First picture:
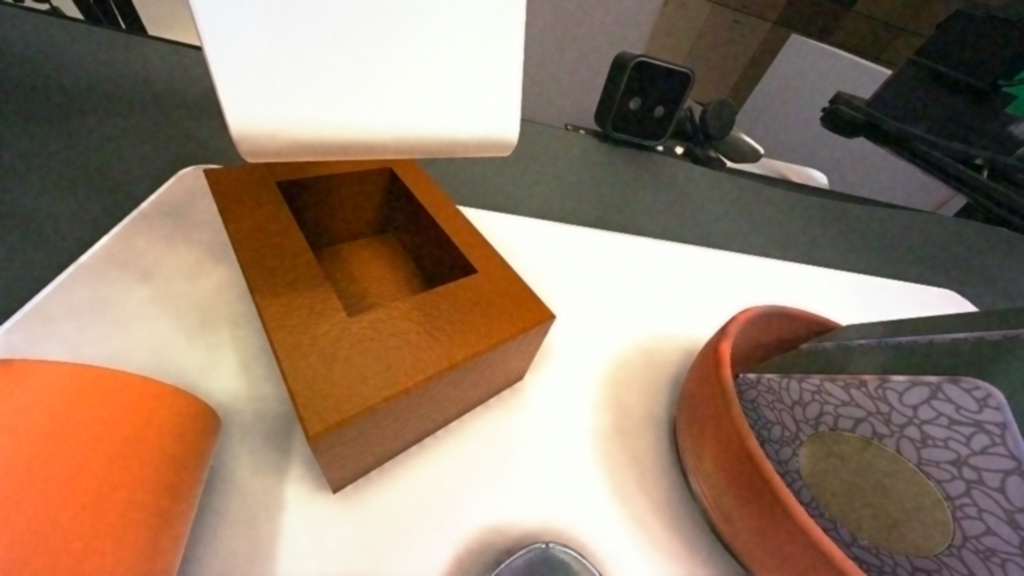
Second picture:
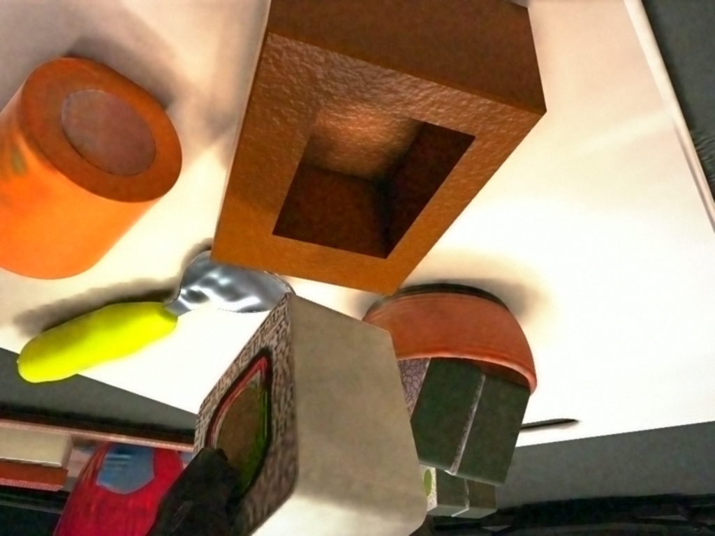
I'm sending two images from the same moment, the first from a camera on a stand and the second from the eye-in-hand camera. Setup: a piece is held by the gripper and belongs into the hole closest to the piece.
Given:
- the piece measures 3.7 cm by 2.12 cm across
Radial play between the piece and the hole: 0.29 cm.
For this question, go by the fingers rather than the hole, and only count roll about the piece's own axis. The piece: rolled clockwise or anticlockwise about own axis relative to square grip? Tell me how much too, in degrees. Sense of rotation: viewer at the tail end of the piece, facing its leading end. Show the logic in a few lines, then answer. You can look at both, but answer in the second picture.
Across its leading end, its midline runs from [239, 350] to [335, 382]
Square in the fingers, that would run from [239, 351] to [336, 381]
So it's rolled about 1° clockwise
Final answer: Clockwise, 1°
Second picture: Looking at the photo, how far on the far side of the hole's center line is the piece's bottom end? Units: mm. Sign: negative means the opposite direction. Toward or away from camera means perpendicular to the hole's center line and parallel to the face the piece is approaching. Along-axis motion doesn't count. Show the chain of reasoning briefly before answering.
The second picture: leading end at [289, 367], hole at [361, 191]
The first picture: leading end at [375, 136], hole at [374, 225]
Let g be the gap along the axis, d the offset away from the second picture's camera, and s the offset to the right in the second picture
s ≈ -11.5 mm
In the second picture it looks 34.1 mm out along the axis: 0.78 g + 0.62 d + 0.04 s = 34.1
In the first picture it looks 10.6 mm out along the axis: 0.78 g - 0.51 d + 0.36 s = 10.6
Solving: g = 30.4 mm, d = 17.5 mm
Final answer: 17.5
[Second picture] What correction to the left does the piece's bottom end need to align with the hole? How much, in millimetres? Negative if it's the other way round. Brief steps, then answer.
Leading end at [289, 367], hole at [361, 191]
Gap along the axis ≈ 30.4 mm
Pushed straight in, it lands at [302, 236]
Its miss has a component of 55.4 px to the left
Scale that way ≈ 4.83 px/mm
Offset = 55.4 / 4.83 = 11.5 mm
Final answer: -11.5
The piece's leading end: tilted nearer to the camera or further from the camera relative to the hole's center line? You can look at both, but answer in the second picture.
Further
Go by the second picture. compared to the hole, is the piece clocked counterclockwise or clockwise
clockwise
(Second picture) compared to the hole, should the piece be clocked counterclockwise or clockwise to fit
counterclockwise
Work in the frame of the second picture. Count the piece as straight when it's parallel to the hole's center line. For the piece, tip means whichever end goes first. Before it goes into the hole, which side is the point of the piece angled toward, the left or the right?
It's angled toward the left.
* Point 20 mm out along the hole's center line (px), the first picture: [369, 136]
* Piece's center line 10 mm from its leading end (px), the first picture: [361, 35]
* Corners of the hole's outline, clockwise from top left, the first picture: [274, 181], [390, 166], [479, 272], [348, 318]
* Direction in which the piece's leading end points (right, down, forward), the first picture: [-0.04, 0.87, 0.49]
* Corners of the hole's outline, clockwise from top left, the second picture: [326, 93], [477, 136], [386, 259], [271, 234]
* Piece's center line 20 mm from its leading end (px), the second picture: [293, 459]
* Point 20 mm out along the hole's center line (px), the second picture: [358, 280]
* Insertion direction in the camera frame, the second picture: [0.03, -0.85, 0.52]
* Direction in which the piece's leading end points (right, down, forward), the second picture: [-0.12, -0.64, 0.76]
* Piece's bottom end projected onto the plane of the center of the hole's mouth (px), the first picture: [382, 298]
